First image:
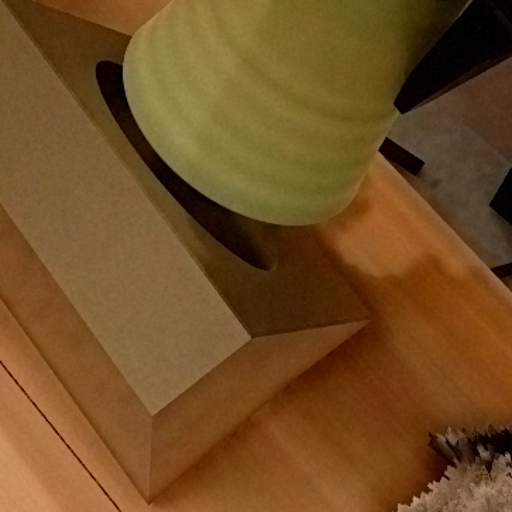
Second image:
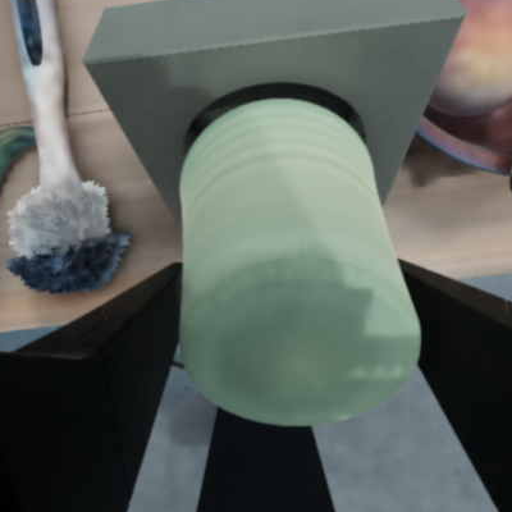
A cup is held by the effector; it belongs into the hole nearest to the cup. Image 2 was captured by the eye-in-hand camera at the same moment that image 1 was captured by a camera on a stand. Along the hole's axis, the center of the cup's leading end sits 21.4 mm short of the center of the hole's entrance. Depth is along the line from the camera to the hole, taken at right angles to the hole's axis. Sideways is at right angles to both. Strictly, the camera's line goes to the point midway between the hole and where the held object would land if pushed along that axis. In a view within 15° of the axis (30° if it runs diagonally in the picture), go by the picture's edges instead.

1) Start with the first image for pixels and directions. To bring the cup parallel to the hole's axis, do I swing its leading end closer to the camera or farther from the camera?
closer

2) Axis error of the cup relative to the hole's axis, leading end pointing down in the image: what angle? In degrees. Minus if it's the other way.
9
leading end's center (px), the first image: [243, 116]
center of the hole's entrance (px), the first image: [189, 164]
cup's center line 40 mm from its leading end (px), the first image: [319, 20]
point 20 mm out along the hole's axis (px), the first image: [240, 119]
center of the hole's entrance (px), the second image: [272, 156]
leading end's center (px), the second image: [275, 195]
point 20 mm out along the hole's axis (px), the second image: [275, 193]
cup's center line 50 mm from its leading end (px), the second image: [286, 276]
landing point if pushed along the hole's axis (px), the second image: [272, 156]
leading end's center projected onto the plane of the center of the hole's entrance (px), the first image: [188, 164]
